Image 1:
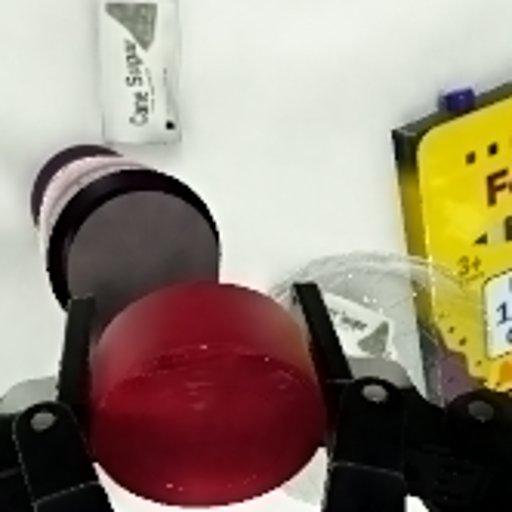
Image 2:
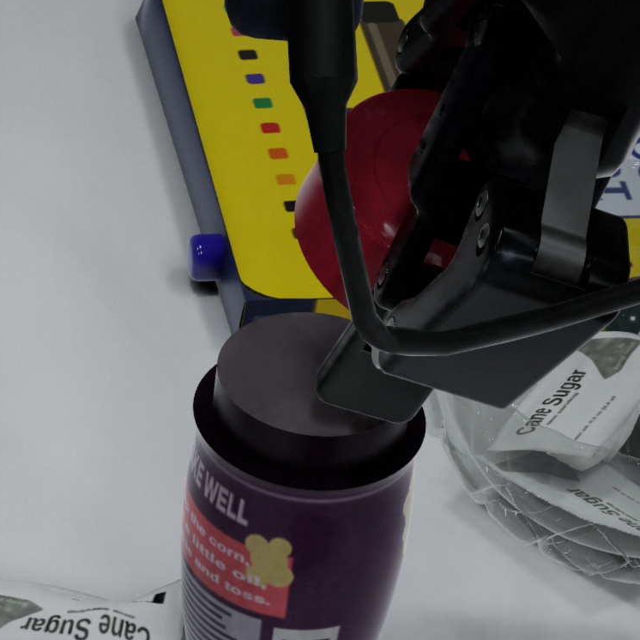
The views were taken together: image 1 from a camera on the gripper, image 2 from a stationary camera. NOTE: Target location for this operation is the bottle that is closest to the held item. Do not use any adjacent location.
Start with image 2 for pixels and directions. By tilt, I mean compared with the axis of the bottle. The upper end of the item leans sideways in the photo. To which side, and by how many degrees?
Right, 17°

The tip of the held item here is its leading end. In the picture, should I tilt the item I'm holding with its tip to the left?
No

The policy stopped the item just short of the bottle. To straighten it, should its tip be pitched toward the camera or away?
Its tip should be pitched toward the camera.

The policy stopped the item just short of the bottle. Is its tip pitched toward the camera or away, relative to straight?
Its tip is pitched away from the camera.

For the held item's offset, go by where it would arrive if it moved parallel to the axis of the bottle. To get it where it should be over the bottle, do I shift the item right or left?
left

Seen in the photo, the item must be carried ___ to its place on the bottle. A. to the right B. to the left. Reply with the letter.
B

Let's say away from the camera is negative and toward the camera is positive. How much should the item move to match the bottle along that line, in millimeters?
+4.5 mm
